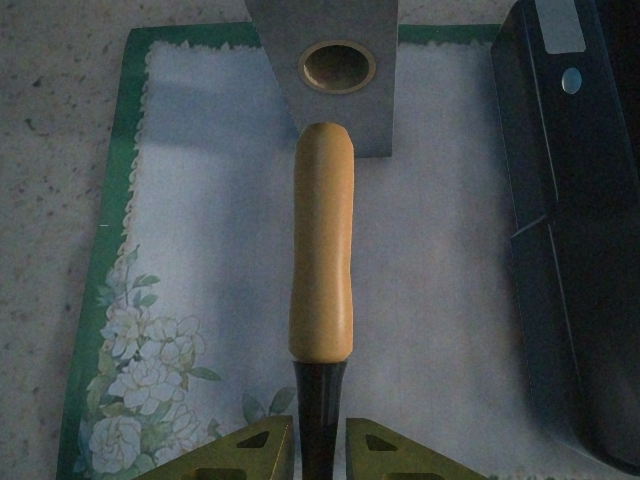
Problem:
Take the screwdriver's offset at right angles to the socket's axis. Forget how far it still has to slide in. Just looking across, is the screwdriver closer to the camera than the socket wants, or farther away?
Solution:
farther away

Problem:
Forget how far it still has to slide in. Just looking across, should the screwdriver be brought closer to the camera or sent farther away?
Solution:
closer

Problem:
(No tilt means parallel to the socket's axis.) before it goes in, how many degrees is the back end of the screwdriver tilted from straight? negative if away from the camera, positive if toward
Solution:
-5°

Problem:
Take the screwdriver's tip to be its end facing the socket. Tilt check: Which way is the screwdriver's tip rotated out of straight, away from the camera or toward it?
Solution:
The tip is rotated 5° toward the camera.

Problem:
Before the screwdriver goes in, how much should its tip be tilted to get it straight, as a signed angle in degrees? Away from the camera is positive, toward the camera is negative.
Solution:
+5°

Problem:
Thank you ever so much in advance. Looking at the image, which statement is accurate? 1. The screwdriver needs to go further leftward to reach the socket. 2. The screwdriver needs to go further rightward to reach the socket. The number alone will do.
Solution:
2

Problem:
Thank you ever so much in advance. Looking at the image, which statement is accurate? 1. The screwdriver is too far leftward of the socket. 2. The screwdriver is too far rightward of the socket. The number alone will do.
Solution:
1
